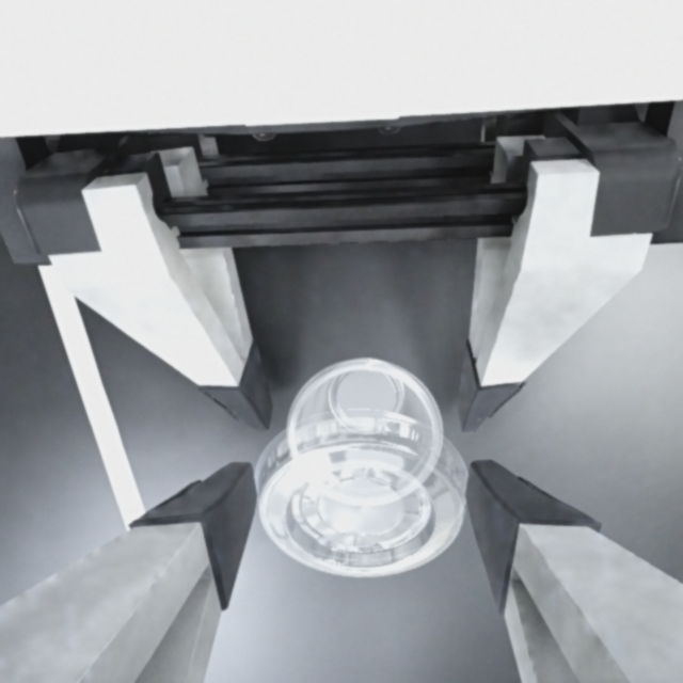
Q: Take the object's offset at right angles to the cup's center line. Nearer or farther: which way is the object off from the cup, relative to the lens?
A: Nearer

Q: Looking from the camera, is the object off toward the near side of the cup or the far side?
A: Near side

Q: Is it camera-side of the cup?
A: Yes.

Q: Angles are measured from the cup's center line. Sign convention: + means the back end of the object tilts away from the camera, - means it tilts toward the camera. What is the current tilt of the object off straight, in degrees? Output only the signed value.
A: +21

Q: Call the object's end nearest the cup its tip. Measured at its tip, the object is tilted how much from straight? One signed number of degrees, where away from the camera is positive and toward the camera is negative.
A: -21°

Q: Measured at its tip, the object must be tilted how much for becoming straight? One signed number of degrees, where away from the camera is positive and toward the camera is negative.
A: +21°

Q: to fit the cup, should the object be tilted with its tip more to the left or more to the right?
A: right

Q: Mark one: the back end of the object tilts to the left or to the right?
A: right
